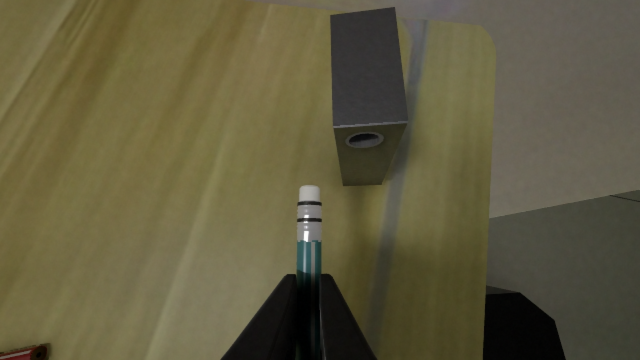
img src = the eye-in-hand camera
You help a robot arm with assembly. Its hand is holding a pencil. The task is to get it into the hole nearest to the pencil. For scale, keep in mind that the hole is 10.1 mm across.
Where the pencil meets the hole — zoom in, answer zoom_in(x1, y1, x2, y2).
zoom_in(160, 90, 390, 320)
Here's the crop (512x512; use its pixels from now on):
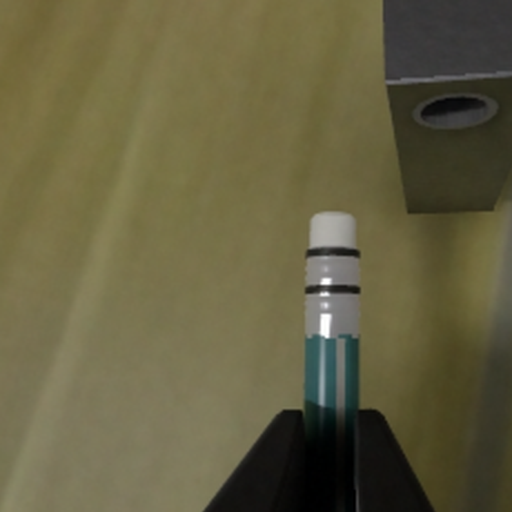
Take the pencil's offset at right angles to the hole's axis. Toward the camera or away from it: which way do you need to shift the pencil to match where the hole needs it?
Toward
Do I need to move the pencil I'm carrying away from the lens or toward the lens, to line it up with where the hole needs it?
I need to move it toward the lens.
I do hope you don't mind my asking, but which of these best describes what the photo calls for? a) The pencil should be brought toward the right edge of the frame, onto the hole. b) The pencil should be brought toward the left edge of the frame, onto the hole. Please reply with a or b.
a
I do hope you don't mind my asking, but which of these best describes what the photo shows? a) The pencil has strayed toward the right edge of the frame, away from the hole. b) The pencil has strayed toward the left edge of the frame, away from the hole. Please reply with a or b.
b
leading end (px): (333, 215)
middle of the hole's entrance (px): (454, 112)
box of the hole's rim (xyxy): [420, 97, 489, 125]
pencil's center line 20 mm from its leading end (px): (332, 356)
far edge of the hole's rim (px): (451, 126)
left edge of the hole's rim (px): (420, 113)
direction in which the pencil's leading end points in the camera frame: [0.00, -0.97, 0.23]
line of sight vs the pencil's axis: 78°
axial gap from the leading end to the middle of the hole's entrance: 14.9 mm
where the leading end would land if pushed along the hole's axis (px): (333, 122)
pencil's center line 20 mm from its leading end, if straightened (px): (332, 356)
